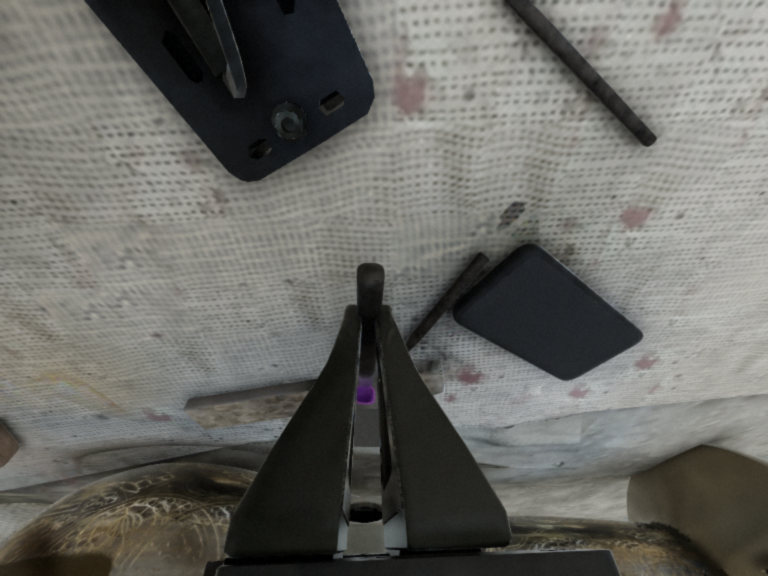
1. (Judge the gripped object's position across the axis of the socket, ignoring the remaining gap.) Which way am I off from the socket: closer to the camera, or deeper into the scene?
Deeper into the scene.
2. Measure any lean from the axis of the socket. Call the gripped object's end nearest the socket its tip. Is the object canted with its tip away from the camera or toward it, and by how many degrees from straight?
Tip away from the camera, 13°
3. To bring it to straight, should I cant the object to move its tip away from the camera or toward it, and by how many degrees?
Tip toward the camera, 13°
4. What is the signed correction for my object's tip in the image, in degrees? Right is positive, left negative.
-4°
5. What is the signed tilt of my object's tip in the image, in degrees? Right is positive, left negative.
4°
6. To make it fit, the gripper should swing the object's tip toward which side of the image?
Left
